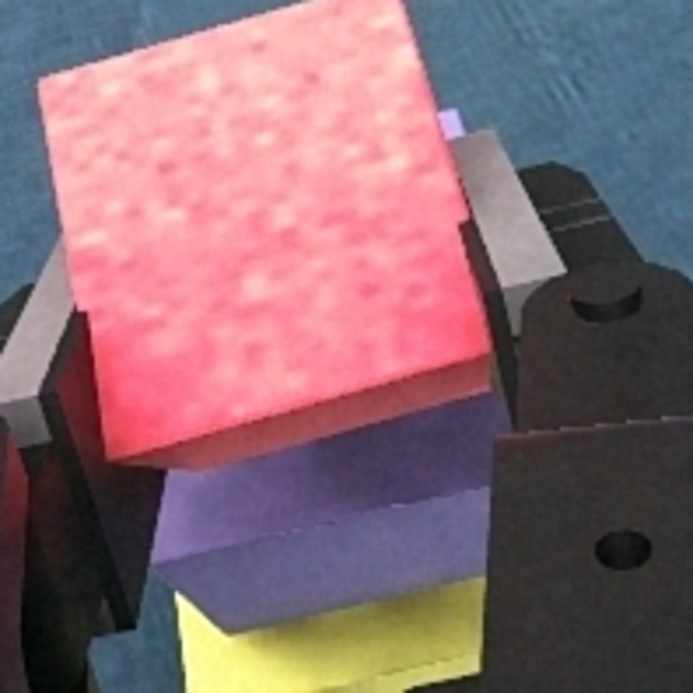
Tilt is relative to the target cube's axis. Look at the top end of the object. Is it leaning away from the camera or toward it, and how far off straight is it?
Toward the camera, 13 degrees
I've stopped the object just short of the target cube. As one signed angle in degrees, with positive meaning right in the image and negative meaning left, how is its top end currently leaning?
-4°
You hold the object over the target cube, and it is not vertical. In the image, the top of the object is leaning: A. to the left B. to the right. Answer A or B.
A
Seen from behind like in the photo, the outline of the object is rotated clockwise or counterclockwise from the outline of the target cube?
counterclockwise
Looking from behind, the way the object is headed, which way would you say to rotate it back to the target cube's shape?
Clockwise.
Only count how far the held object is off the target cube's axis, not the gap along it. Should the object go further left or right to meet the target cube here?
left
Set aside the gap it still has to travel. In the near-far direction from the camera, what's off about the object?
It's too near the camera.
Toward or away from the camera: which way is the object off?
Toward the camera
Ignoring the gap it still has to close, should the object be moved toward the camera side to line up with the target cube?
No
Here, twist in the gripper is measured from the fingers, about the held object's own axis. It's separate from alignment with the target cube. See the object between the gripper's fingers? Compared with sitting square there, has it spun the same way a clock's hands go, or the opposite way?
It has spun the opposite way to a clock's hands, by 3°.
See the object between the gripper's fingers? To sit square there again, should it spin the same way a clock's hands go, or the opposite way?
It should spin the same way as a clock's hands, by 3°.
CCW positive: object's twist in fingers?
+3°
